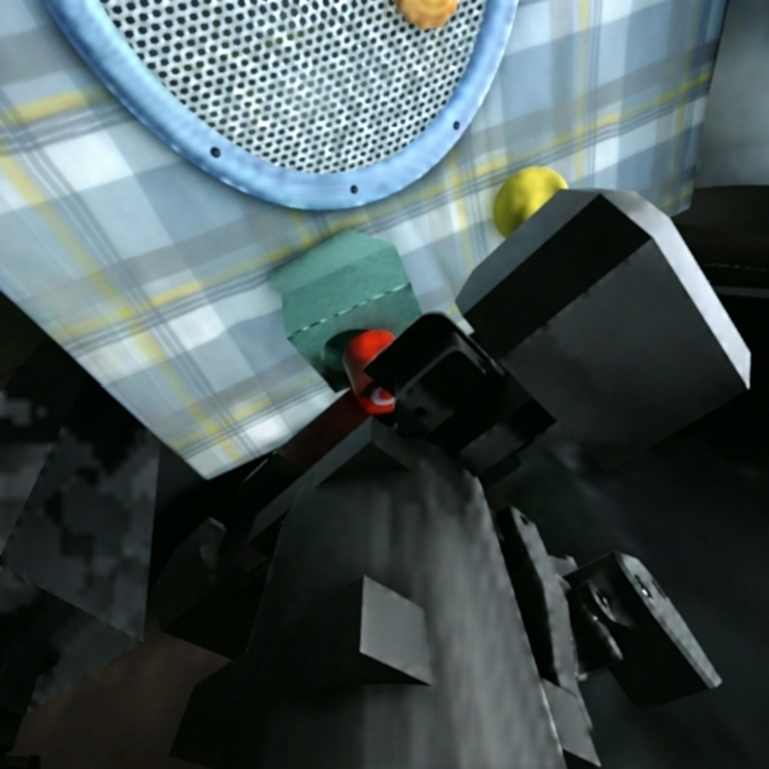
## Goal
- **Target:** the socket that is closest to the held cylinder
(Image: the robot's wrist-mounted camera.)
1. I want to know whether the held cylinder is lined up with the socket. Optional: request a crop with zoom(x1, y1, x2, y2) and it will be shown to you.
zoom(260, 270, 440, 450)
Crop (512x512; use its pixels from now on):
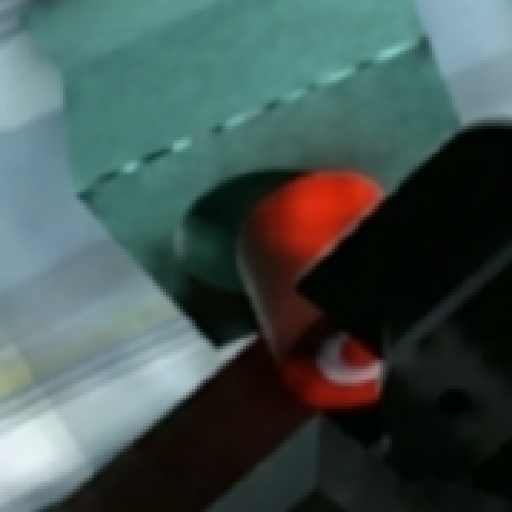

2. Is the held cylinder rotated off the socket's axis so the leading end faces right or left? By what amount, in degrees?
7 degrees left

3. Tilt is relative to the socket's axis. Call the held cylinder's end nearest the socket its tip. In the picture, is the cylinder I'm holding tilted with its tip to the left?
Yes

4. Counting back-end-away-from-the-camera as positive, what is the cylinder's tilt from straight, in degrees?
-2 degrees

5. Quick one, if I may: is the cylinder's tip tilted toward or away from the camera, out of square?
Away

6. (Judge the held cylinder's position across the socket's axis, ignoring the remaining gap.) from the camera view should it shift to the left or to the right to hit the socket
to the left

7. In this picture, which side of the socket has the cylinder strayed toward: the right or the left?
It has strayed toward the right.

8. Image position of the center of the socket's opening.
(266, 233)

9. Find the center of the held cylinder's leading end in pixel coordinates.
(313, 234)

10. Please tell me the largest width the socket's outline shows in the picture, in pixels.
179

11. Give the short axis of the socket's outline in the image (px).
119

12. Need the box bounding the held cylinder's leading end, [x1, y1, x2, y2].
[235, 171, 389, 292]

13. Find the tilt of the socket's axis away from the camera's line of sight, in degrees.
48

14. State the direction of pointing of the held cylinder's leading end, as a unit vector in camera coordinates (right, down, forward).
[-0.34, -0.72, 0.60]

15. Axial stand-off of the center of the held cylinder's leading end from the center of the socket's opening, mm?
2 mm

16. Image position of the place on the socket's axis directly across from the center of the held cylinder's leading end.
(268, 242)

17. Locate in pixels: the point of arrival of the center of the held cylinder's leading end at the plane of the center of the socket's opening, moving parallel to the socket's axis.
(311, 226)
